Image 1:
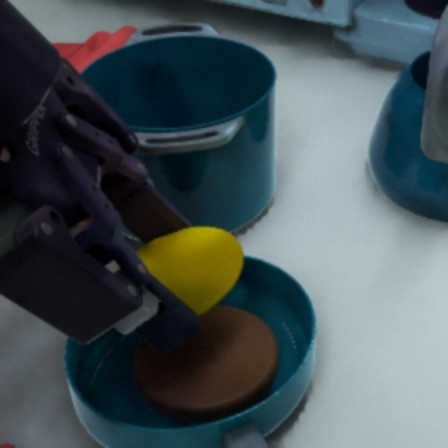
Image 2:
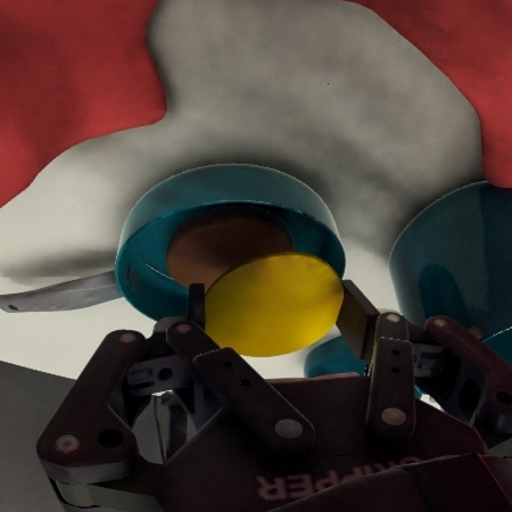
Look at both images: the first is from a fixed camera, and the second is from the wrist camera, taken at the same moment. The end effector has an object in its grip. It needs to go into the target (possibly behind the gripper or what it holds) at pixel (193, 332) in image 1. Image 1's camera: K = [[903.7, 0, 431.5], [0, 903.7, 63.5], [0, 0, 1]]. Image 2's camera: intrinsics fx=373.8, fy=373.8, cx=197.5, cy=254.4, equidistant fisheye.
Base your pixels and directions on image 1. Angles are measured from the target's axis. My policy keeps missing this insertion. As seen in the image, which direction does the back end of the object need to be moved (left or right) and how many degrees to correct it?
Right, 15 degrees
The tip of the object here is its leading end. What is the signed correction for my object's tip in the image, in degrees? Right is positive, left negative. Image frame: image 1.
-15°
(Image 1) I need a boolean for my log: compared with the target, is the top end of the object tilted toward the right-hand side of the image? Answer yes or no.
no
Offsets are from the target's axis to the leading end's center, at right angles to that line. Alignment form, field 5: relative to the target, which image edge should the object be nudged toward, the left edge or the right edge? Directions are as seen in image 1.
Right edge
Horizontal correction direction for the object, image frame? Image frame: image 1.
right
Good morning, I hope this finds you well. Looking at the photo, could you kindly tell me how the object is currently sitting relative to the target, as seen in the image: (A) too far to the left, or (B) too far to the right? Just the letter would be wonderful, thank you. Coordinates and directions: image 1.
A
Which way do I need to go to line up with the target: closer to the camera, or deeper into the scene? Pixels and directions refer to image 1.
Closer to the camera.
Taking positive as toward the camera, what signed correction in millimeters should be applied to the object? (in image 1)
+18.1 mm
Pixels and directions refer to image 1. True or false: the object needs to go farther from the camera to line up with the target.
False
